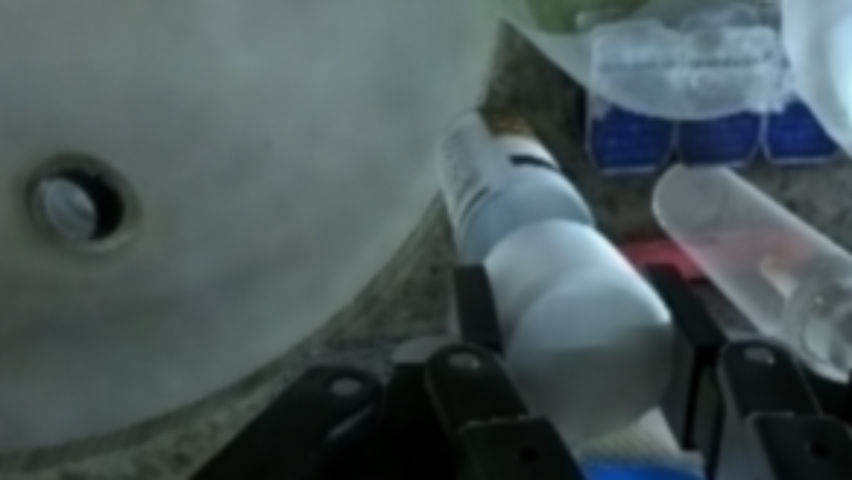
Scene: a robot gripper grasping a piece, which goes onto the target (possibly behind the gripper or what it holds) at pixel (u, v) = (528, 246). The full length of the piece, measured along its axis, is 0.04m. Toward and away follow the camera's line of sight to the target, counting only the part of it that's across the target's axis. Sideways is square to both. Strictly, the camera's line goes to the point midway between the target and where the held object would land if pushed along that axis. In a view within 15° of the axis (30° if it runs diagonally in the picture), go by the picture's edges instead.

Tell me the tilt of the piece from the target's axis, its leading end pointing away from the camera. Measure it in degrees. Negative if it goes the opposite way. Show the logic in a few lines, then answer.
If it were straight, the piece would be seen about 29° from end-on
It's seen about 19° from end-on
Its tail end leans 29 - 19 = 10° nearer to the camera, so its leading end points further from the camera
=> 10
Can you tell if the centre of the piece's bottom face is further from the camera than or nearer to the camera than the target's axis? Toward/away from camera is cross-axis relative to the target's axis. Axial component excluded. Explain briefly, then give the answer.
Leading end at x=550, y=293, target at x=528, y=246
Gap along the axis ≈ 21.3 mm
Pushed straight on, it lands at x=533, y=255
Its miss has a component of 10.0 px further from the camera
Scale that way ≈ 3.59 px/mm
Offset = 10.0 / 3.59 = 2.8 mm
=> Further
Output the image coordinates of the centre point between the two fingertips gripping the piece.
x=557, y=304
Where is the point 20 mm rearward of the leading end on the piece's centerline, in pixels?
x=566, y=322
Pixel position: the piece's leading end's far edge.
x=580, y=357
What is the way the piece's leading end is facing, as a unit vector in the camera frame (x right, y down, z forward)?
[-0.02, -0.23, 0.97]
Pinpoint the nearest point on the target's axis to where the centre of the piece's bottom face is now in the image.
x=545, y=284
